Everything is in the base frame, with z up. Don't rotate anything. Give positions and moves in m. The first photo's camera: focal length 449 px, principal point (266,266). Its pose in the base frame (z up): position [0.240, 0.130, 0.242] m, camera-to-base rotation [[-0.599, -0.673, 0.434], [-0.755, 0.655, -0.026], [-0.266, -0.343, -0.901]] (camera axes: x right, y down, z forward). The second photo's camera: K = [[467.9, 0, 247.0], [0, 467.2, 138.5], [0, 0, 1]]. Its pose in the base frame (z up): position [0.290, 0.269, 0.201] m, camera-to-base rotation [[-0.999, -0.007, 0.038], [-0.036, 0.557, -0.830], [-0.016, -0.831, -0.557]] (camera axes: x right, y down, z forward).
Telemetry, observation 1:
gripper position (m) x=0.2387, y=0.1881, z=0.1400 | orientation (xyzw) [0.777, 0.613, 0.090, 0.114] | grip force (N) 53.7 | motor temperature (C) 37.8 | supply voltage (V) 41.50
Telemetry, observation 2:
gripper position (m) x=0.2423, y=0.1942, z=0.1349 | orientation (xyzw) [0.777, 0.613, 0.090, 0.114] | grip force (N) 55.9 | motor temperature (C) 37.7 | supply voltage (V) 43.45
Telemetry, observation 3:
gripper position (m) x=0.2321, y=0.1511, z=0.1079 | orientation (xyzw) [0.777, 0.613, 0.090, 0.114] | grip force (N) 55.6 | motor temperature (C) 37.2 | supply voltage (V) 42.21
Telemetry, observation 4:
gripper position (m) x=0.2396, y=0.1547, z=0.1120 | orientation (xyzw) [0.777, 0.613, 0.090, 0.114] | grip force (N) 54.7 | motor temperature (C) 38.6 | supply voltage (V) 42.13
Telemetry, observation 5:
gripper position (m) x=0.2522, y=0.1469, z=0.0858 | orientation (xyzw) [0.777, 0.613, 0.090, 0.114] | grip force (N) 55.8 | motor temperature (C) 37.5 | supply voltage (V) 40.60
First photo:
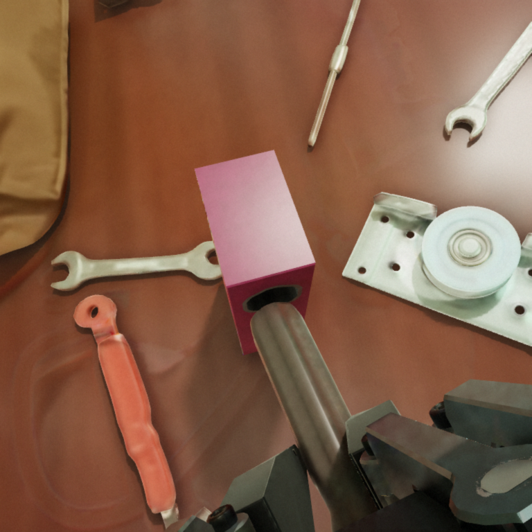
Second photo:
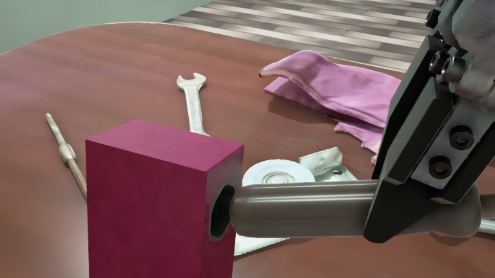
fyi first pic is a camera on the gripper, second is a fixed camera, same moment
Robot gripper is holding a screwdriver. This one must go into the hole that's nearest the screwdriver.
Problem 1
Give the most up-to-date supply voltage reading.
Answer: 40.60 V
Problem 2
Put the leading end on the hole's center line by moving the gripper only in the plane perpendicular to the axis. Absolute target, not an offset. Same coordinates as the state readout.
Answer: x=0.2515, y=0.1451, z=0.0825
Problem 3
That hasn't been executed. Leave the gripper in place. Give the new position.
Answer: x=0.2522, y=0.1469, z=0.0858
